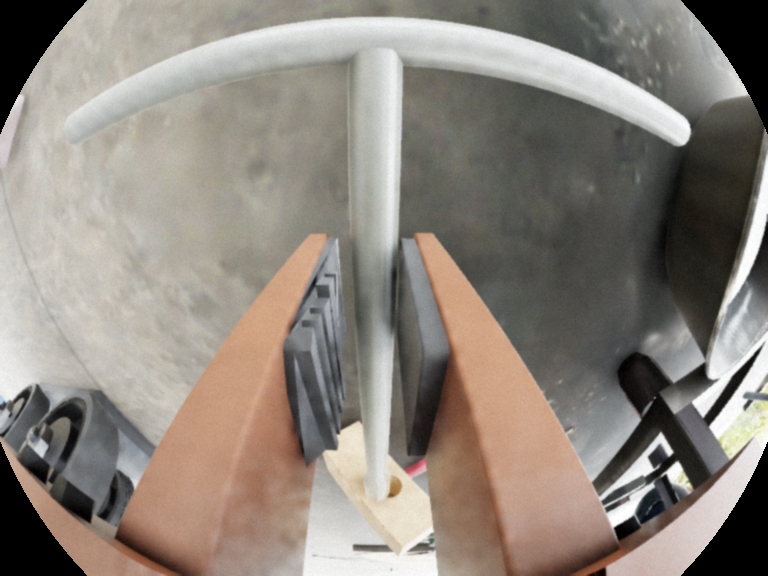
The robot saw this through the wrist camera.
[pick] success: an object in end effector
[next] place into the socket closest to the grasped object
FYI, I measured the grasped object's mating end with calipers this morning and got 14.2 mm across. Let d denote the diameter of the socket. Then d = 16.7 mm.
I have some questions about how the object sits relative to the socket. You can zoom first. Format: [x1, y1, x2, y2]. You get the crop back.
[320, 430, 420, 530]
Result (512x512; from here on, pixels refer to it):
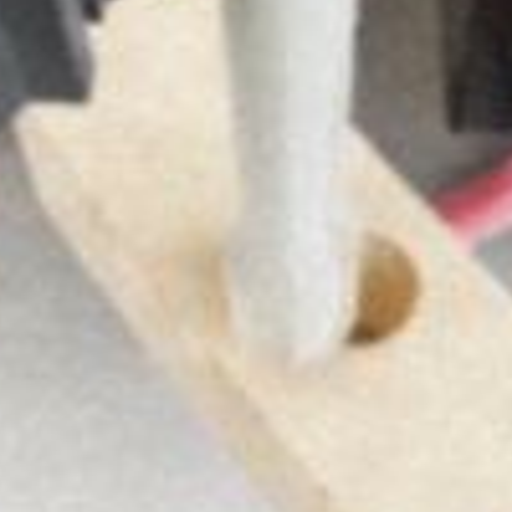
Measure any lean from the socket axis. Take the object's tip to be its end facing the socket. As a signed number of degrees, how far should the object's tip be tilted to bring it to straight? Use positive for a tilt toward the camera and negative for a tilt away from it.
+2°
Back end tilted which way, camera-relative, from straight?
Toward the camera.
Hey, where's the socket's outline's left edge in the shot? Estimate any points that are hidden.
(280, 286)
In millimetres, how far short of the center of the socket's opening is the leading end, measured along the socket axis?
4.7 mm
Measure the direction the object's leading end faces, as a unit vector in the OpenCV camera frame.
[-0.01, 0.86, 0.52]
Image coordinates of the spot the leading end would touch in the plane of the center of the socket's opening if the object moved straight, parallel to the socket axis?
(293, 322)
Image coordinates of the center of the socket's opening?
(350, 286)
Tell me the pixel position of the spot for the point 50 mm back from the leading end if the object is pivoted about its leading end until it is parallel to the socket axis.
(286, 130)
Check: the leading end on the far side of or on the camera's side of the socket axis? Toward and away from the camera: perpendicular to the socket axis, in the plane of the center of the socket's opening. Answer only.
Camera's side
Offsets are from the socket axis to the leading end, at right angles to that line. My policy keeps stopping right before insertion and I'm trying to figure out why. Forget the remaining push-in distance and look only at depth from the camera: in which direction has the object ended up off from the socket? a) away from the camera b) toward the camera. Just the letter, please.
b
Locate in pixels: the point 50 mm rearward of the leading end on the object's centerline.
(289, 146)
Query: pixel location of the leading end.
(293, 310)
